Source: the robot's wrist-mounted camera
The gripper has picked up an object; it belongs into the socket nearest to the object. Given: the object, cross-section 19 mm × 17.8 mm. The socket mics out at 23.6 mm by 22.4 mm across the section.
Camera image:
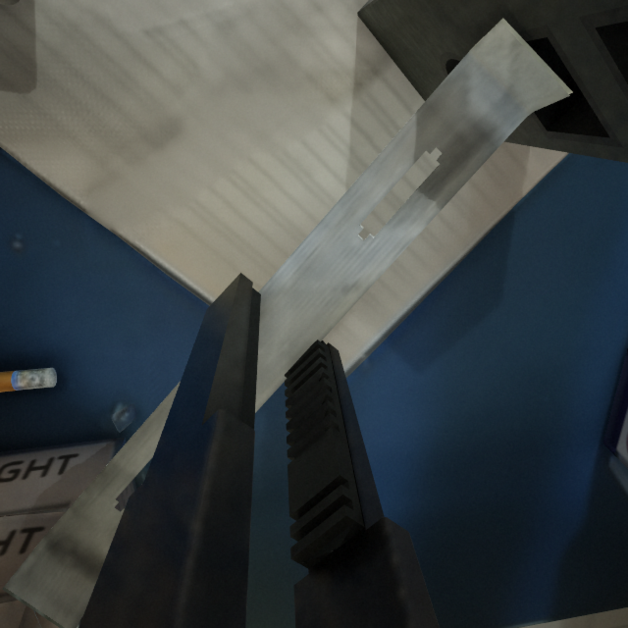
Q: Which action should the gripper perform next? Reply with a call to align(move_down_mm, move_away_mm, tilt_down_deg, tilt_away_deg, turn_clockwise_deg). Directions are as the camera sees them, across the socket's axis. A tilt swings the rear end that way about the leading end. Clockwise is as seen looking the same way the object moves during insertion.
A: align(7.2, 1.8, -4, 4, 13)

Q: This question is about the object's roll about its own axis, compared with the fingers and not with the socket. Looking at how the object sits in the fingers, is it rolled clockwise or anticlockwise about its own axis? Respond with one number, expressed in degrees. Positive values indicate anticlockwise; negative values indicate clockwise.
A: 13

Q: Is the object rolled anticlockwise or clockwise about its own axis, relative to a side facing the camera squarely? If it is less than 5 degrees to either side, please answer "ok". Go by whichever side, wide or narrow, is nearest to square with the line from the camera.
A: clockwise
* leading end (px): [518, 69]
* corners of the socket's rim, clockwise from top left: [490, 48], [547, 37], [610, 137], [546, 130]
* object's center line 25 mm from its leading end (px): [432, 165]
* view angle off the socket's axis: 68 degrees
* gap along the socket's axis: 1.9 mm
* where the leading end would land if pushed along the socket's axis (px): [525, 62]
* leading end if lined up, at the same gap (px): [539, 97]
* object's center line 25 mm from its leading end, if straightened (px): [425, 160]
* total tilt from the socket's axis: 6 degrees
